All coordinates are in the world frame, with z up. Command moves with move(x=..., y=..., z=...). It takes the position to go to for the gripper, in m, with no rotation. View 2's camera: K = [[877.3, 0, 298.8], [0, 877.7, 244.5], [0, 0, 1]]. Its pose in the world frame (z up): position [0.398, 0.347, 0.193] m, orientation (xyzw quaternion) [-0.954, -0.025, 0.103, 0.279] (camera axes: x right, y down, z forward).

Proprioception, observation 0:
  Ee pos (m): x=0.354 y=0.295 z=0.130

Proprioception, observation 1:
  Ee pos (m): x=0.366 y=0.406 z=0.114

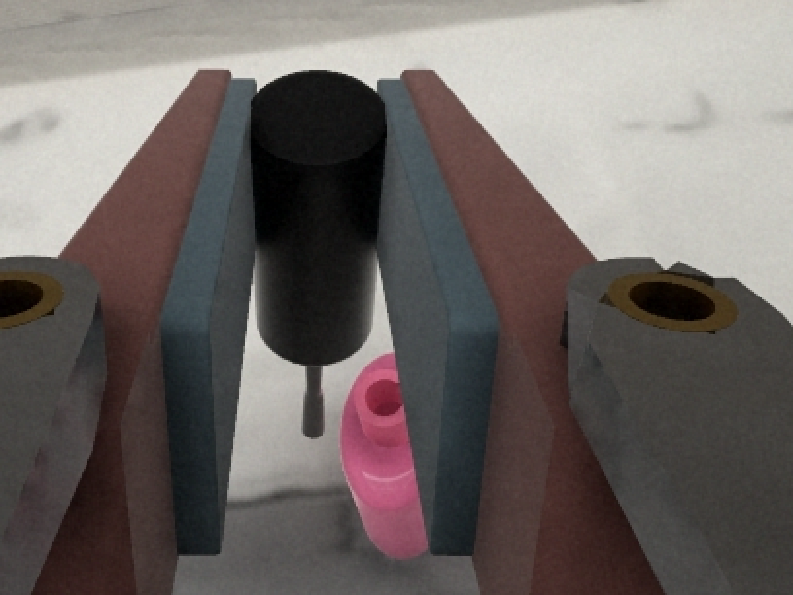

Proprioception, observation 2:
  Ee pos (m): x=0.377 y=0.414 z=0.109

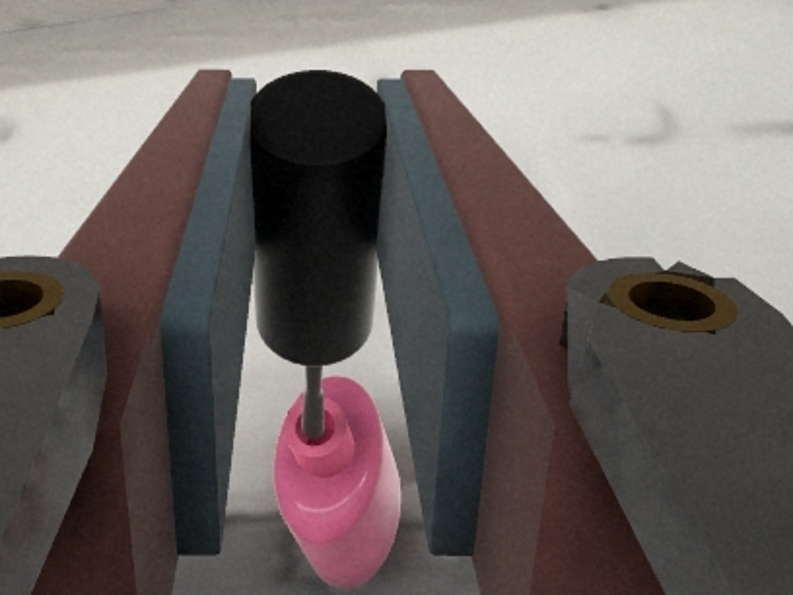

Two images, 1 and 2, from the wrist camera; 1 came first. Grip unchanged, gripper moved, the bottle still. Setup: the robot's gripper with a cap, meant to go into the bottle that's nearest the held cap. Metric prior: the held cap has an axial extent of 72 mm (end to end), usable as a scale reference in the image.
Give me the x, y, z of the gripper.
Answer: x=0.377 y=0.414 z=0.109
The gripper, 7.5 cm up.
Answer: move(x=0.377, y=0.414, z=0.184)
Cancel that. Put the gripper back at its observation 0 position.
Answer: move(x=0.354, y=0.295, z=0.130)
